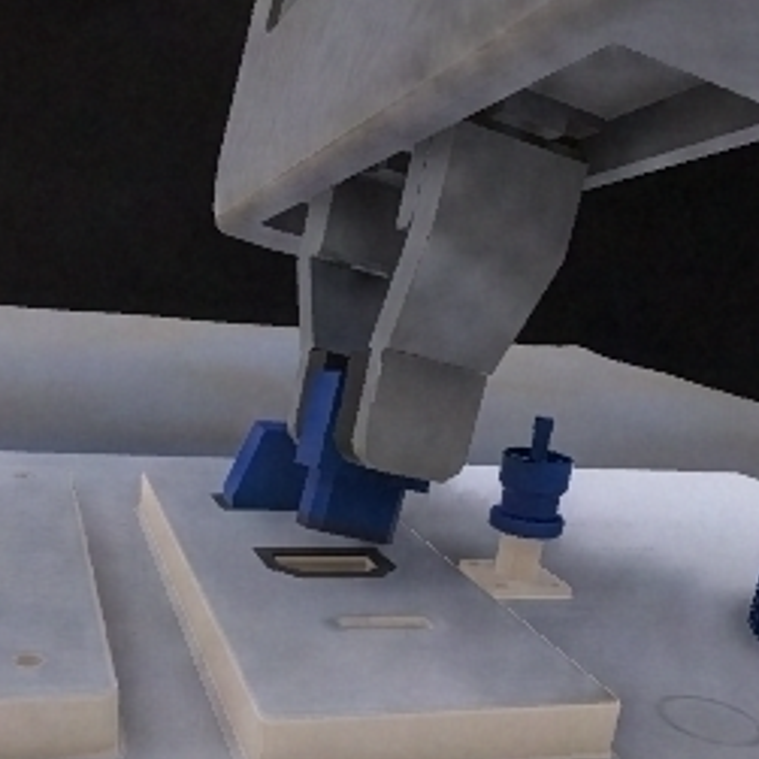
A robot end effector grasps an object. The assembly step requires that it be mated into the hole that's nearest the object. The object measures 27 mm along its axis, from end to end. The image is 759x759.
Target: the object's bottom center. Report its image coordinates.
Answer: (345, 535)
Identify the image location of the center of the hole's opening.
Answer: (328, 561)
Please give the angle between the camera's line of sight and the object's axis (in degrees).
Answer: 84°
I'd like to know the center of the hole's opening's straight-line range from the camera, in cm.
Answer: 16.5 cm
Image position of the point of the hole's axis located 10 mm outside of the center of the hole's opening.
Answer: (334, 507)
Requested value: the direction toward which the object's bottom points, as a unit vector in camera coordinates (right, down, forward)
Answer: [-0.23, 0.96, 0.17]
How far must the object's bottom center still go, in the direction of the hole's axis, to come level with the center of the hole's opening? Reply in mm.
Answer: 4 mm
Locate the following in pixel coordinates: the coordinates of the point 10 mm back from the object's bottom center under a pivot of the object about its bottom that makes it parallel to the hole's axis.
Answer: (351, 480)
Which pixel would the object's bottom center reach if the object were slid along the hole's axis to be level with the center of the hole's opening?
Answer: (342, 558)
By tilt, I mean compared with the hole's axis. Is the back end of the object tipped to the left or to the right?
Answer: right
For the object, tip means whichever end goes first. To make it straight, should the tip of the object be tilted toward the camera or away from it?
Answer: The tip should be tilted 11° away from the camera.
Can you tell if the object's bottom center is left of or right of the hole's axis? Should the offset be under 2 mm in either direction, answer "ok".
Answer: Right
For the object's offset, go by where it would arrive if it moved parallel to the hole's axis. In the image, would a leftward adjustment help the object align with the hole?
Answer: Yes
